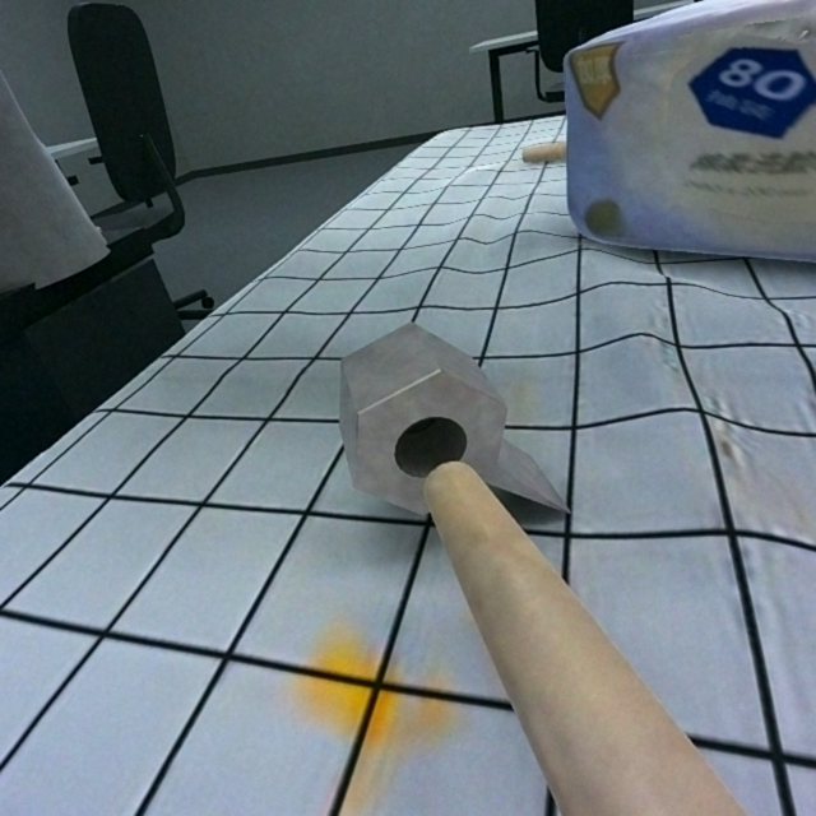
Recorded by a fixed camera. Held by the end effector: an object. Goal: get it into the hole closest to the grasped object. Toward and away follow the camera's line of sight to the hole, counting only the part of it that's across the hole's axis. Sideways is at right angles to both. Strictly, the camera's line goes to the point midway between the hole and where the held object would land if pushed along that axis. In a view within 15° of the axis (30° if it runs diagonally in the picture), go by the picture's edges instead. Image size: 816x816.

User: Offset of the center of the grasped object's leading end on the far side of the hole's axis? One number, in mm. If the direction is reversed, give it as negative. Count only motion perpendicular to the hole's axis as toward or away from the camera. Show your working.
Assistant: Leading end at (450, 485), hole at (431, 448)
Gap along the axis ≈ 16.4 mm
Pushed straight in, it lands at (430, 442)
Its miss has a component of 6.4 px closer to the camera
Scale that way ≈ 3.42 px/mm
Offset = 6.4 / 3.42 = 1.9 mm
=> -1.9

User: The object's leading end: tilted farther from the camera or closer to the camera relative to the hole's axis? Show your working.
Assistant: Leading end at (450, 485)
50 mm back along its center line: (545, 653)
If it were straight, that would be at (556, 713)
The difference has a component of 48.3 px closer to the camera
At about 4.16 px/mm, that's 48.3 / 4.16 = 11.6 mm
Its rear end leans asin(11.6 / 50) = 13° that way, so its leading end points farther from the camera
=> farther
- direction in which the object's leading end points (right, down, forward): [-0.17, -0.29, 0.94]
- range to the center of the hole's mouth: 13.4 cm
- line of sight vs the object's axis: 29°
